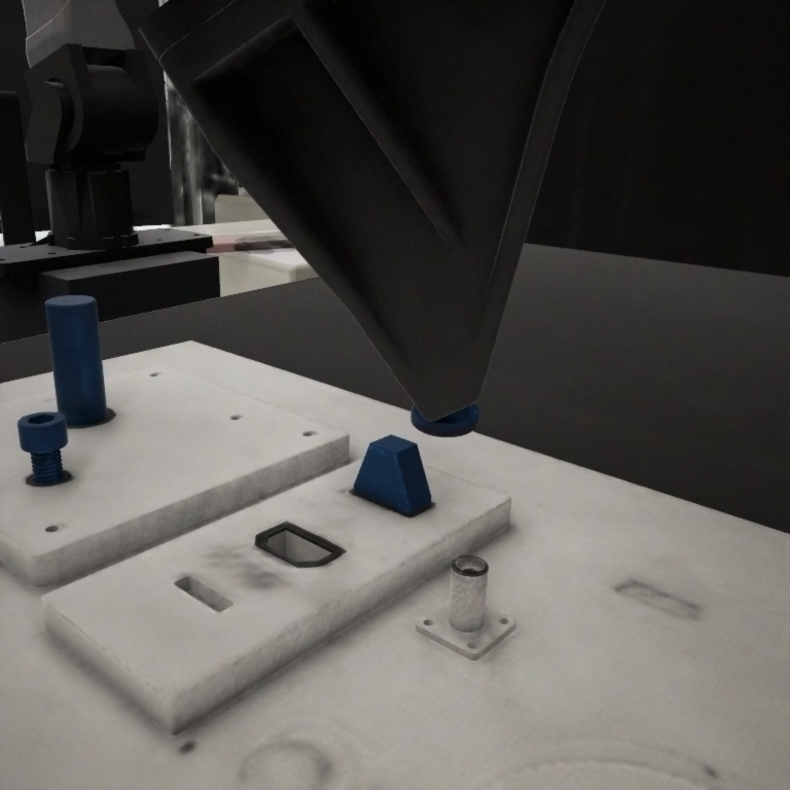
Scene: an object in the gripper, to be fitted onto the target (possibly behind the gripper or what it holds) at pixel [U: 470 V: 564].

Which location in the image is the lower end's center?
(444, 422)
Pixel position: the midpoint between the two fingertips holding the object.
(460, 392)
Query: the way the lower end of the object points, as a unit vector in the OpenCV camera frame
[-0.02, 0.91, 0.42]
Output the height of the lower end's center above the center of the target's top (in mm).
33.5 mm
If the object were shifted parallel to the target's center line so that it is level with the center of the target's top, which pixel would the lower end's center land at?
(437, 560)
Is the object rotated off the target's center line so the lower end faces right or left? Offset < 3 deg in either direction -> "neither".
neither
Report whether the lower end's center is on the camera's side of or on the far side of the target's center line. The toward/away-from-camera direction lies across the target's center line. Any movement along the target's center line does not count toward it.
far side
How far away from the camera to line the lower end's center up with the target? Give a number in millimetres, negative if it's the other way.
-0.8
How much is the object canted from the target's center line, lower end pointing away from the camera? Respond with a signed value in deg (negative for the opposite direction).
5
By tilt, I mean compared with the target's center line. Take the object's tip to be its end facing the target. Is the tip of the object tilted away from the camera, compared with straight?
Yes
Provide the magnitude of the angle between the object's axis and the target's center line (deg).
5 deg
